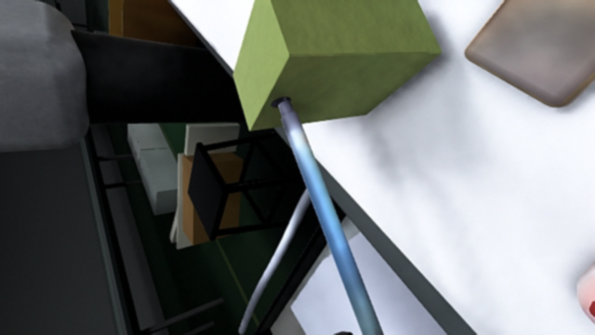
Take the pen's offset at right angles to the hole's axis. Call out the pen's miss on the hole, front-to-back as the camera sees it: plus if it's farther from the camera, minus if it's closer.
-4.4 mm
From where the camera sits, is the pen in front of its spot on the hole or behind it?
in front
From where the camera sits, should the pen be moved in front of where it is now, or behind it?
behind
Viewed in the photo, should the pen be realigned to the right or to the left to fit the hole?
Left
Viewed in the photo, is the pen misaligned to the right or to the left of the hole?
Right
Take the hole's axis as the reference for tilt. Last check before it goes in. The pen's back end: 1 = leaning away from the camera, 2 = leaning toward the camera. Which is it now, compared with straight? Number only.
1
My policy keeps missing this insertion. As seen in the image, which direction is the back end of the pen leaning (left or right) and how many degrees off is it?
Right, 3 degrees
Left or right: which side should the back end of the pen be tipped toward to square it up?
Left
